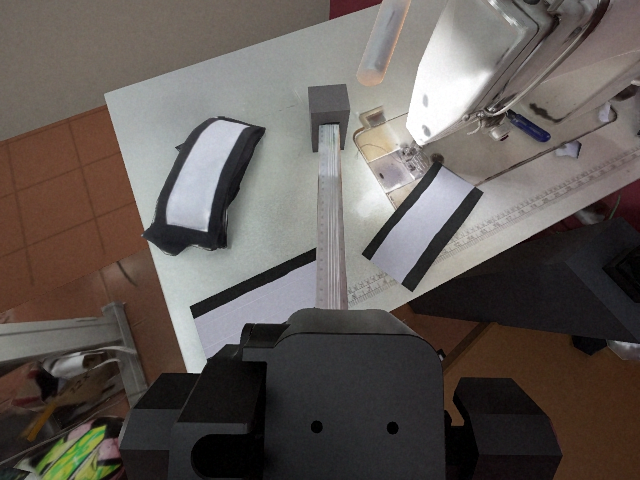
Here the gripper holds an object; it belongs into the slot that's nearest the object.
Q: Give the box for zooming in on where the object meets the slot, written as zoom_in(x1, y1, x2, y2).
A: zoom_in(290, 90, 390, 190)
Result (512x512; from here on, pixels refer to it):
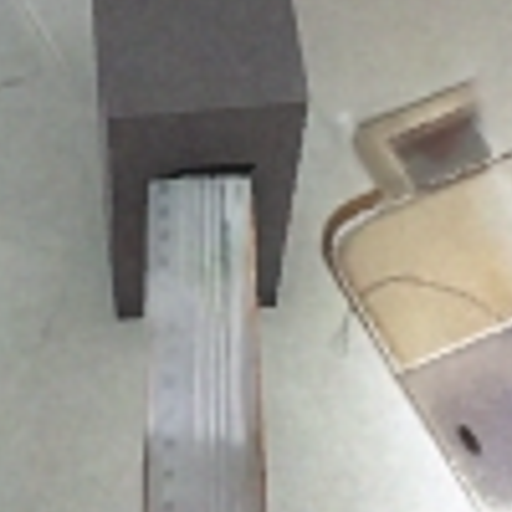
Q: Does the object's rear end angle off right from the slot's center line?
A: no
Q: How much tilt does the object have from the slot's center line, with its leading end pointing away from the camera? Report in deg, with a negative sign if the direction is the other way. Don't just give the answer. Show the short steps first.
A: If it were straight, the object would be seen about 48° from end-on
It's seen about 35° from end-on
Its rear end leans 48 - 35 = 13° towards the camera, so its leading end points away from the camera
So: 13
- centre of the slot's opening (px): (199, 172)
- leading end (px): (199, 180)
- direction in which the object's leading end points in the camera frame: [0.01, -0.88, 0.47]
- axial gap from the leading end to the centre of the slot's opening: 2.5 mm
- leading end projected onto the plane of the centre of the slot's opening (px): (198, 172)
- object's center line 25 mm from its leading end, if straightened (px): (209, 253)
